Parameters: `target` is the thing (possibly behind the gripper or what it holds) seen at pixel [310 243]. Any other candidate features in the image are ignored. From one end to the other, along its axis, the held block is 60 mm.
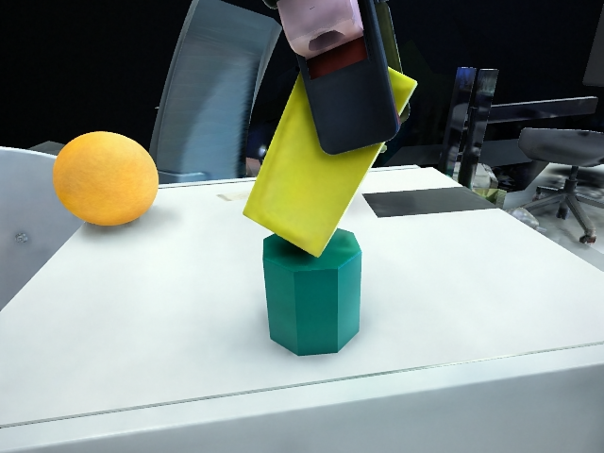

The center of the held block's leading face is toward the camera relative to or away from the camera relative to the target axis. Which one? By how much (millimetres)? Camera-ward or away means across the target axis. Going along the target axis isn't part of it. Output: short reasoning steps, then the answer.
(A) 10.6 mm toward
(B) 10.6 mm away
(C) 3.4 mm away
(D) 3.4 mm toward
Bottom at (293, 222), target at (310, 243)
Gap along the axis ≈ 11.2 mm
Pushed straight on, it lands at (294, 248)
Its miss has a component of 4.2 px toward the camera
Scale that way ≈ 1.24 px/mm
Offset = 4.2 / 1.24 = 3.4 mm
So: D
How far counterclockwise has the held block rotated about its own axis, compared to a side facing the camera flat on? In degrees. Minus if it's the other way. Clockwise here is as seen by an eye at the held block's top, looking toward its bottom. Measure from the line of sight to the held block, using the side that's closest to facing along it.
-8
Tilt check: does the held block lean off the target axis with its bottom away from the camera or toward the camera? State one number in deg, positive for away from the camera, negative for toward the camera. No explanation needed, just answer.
4
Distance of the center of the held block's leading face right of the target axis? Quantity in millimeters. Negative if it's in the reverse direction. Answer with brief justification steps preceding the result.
Bottom at (293, 222), target at (310, 243)
Gap along the axis ≈ 11.2 mm
Pushed straight on, it lands at (294, 248)
Its miss has a component of 16.3 px left
Scale that way ≈ 2.6 px/mm
Offset = 16.3 / 2.6 = 6.3 mm
So: -6.3
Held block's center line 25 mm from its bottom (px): (322, 162)
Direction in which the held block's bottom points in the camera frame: [-0.40, 0.80, 0.44]
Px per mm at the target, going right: 2.6
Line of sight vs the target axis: 62°
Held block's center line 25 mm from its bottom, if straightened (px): (289, 154)
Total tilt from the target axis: 26°
